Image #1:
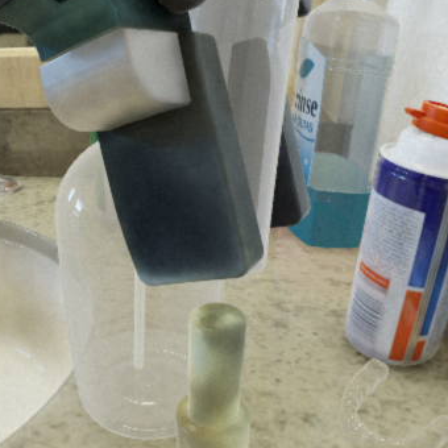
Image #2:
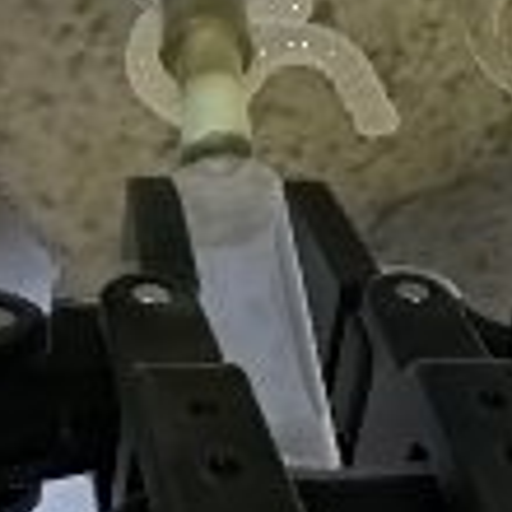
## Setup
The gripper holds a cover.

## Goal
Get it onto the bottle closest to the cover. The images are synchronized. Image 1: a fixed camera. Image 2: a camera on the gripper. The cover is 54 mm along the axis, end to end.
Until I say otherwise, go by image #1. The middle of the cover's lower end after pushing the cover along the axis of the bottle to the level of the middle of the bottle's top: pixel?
(209, 315)
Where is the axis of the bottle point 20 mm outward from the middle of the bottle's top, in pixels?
(223, 225)
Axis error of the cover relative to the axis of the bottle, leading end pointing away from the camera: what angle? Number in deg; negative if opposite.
-3.7
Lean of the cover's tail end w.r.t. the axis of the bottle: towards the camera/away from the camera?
away
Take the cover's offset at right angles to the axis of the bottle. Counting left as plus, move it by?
-1.9 mm
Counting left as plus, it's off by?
1.9 mm
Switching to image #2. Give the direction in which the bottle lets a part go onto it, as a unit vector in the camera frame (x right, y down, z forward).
[0.06, -0.63, 0.77]
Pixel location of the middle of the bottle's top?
(218, 156)
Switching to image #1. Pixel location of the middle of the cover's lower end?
(211, 257)
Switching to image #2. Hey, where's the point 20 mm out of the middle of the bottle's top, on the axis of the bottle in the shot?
(225, 242)
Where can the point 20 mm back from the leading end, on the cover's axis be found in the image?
(235, 297)
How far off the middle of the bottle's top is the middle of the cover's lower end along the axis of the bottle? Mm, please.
13.3 mm
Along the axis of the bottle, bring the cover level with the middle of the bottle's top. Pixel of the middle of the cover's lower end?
(215, 148)
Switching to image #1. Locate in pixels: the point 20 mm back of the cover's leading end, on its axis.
(218, 152)
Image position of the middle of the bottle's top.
(218, 316)
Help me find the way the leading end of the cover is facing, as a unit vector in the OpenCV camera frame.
[-0.14, 0.92, 0.37]
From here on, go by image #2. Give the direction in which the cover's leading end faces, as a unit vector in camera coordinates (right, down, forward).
[0.00, -0.61, 0.79]
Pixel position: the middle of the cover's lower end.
(219, 204)
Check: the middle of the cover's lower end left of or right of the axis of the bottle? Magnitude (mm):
0.4 mm left
